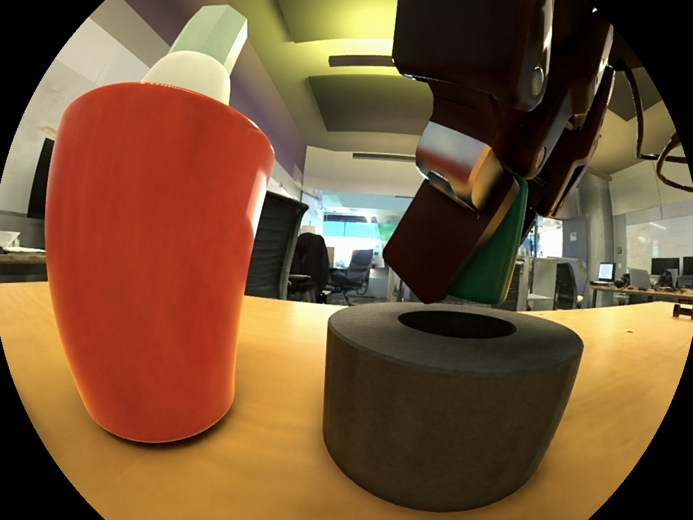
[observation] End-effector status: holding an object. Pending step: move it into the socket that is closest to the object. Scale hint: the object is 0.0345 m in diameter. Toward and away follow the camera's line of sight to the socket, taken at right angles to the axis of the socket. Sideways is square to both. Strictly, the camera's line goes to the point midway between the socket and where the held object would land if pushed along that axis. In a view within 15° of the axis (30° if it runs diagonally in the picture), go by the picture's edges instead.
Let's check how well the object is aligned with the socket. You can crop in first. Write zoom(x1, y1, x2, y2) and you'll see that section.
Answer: zoom(310, 170, 560, 420)
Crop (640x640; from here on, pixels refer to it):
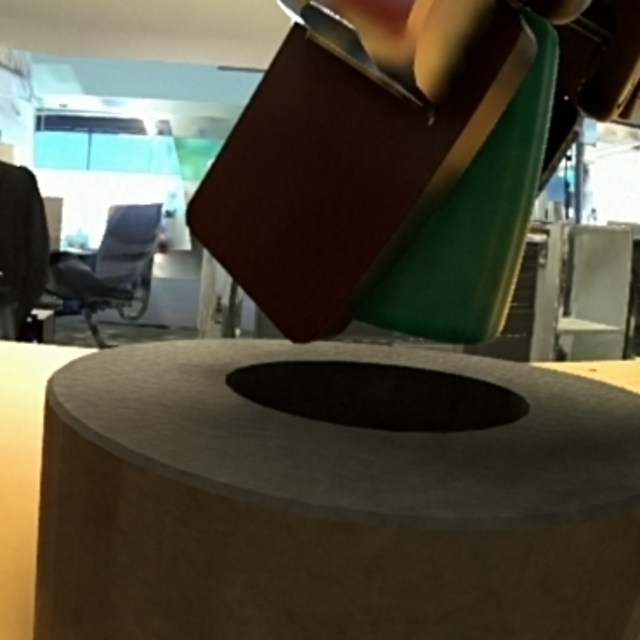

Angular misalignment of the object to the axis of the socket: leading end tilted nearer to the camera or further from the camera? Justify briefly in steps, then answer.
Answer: If it were straight, the object would be seen about 86° from end-on
It's seen about 81° from end-on
Its top leans 86 - 81 = 5° nearer to the camera, so its leading end points further from the camera
Answer: further

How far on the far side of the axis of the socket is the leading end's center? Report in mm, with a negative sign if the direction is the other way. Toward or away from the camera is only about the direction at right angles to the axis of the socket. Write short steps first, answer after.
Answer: Leading end at x=370, y=302, socket at x=378, y=388
Gap along the axis ≈ 9.7 mm
Pushed straight in, it lands at x=362, y=377
Its miss has a component of 9.5 px further from the camera
Scale that way ≈ 1.57 px/mm
Offset = 9.5 / 1.57 = 6.1 mm
Answer: +6.1

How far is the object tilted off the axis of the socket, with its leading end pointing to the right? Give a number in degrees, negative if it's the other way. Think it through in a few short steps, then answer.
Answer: Leading end at x=370, y=302
10 mm back along its center line: x=391, y=226
If it were straight, that would be at x=375, y=223
The difference has a component of 16.1 px to the right
At about 7.69 px/mm, that's 16.1 / 7.69 = 2.1 mm
Its top leans asin(2.1 / 10) = 12° that way, so its leading end points to the left
Answer: -12

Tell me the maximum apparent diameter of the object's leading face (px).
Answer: 265 px

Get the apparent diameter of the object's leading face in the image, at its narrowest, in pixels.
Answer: 43 px

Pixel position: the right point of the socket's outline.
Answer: x=527, y=400

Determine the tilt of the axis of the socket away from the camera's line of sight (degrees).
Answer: 78°

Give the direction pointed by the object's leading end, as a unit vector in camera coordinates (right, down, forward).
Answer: [-0.22, 0.96, 0.15]
